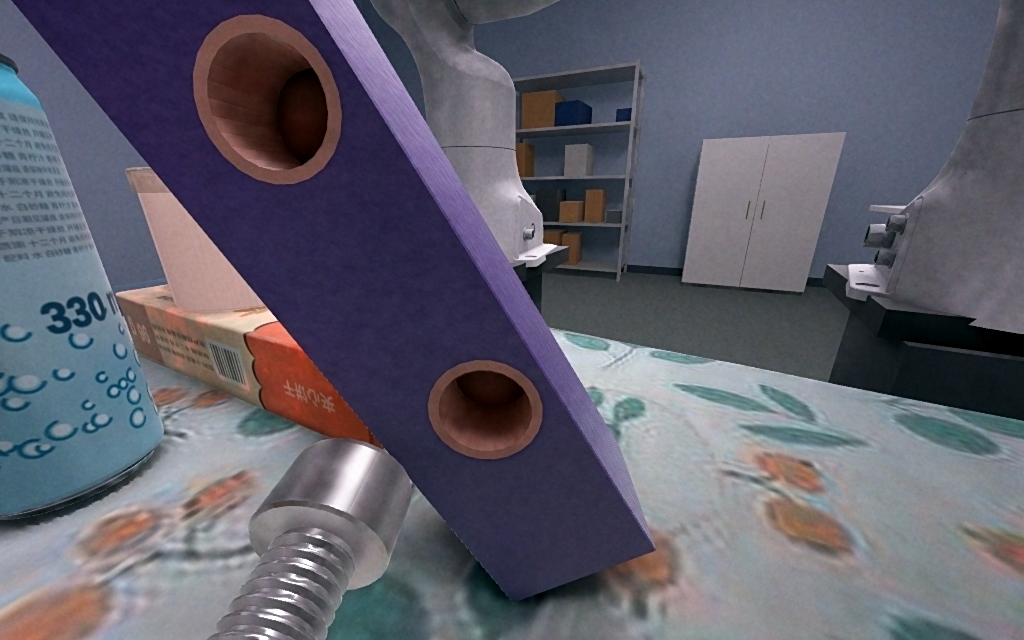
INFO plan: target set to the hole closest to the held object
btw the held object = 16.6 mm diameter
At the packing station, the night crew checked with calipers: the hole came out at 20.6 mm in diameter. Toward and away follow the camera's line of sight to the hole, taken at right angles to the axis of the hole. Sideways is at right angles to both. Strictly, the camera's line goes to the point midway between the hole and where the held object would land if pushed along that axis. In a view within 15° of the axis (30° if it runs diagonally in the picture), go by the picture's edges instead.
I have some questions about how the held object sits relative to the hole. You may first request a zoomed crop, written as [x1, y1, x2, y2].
[140, 80, 700, 640]
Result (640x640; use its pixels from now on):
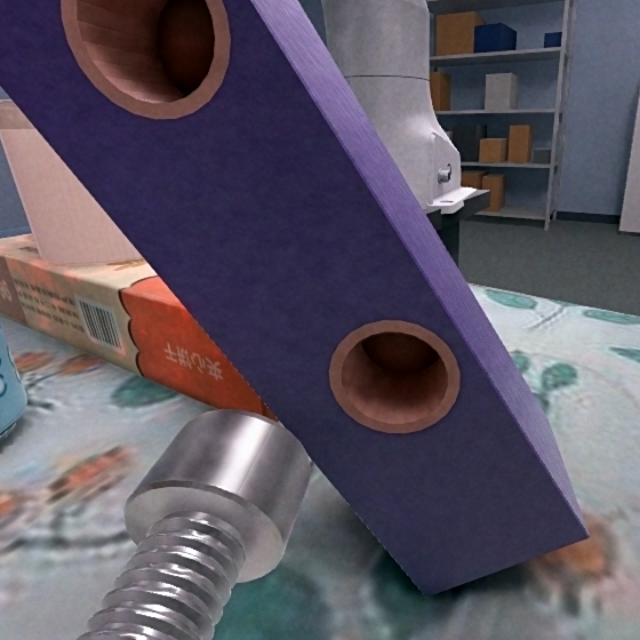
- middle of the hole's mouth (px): (394, 379)
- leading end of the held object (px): (246, 456)
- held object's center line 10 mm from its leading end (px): (203, 536)
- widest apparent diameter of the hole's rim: 107 px
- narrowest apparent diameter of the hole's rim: 91 px
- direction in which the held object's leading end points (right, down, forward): [0.07, -0.44, 0.89]
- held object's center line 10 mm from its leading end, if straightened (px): (203, 528)
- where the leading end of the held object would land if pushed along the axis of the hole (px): (314, 343)
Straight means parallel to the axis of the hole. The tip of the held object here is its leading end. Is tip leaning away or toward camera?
toward
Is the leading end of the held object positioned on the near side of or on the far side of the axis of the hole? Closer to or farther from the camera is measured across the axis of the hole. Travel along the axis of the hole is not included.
near side
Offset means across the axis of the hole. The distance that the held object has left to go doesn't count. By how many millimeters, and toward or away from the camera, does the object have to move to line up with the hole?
1.6 mm away from the camera.
